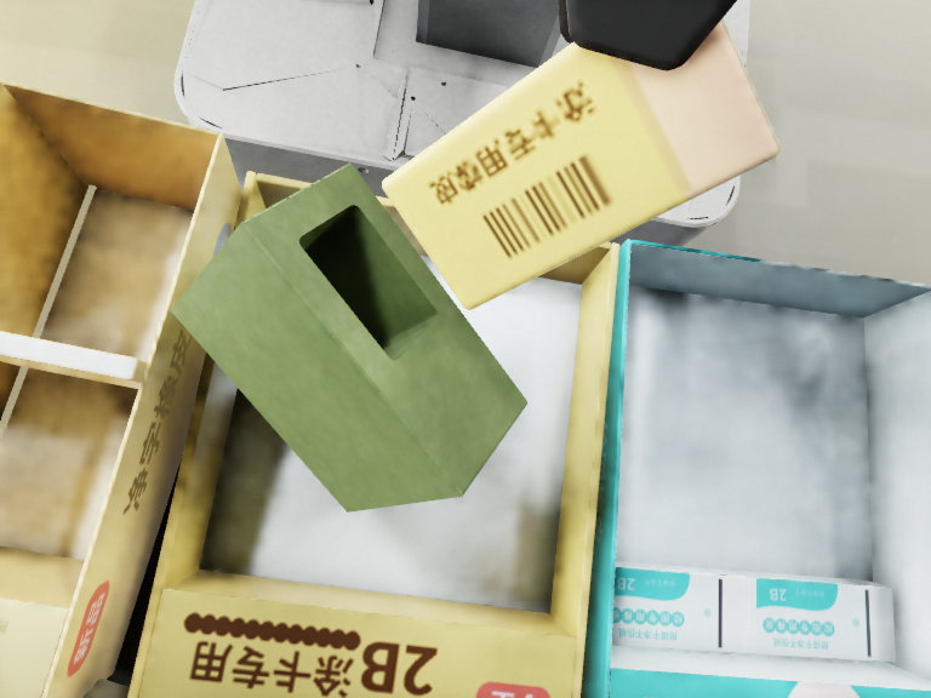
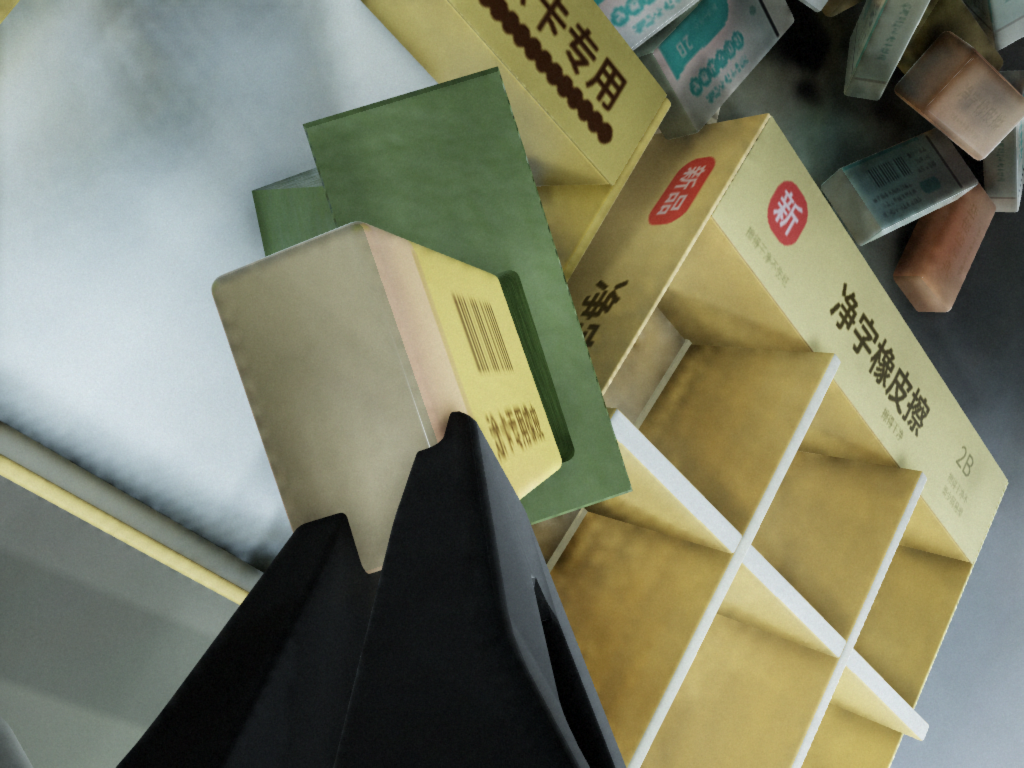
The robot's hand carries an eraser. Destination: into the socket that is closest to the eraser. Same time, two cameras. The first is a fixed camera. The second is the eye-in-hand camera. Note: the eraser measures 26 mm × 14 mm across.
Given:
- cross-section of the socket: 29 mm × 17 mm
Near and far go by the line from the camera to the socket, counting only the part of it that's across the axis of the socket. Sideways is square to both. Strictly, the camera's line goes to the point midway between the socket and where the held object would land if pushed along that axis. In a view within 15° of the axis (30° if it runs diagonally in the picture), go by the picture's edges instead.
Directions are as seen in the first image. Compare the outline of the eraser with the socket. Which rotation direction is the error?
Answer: Counterclockwise

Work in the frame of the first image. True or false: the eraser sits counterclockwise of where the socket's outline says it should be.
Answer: True.

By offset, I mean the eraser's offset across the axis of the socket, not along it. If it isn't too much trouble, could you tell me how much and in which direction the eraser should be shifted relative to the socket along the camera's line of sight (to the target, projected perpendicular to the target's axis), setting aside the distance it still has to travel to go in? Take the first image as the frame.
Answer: 2.7 mm toward the camera

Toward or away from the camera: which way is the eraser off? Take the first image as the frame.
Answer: Away from the camera

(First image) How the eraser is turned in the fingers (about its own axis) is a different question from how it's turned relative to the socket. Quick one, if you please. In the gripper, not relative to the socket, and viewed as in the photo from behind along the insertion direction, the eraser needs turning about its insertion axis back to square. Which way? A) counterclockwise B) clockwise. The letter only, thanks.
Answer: B

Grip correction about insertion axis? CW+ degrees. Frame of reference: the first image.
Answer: +2°

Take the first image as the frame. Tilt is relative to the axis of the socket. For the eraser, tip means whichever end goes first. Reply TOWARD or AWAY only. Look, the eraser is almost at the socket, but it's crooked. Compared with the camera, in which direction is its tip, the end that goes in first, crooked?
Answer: TOWARD

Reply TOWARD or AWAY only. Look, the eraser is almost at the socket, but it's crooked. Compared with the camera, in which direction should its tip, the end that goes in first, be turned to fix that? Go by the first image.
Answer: AWAY

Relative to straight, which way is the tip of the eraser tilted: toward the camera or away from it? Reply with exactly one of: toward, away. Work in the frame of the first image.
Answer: toward
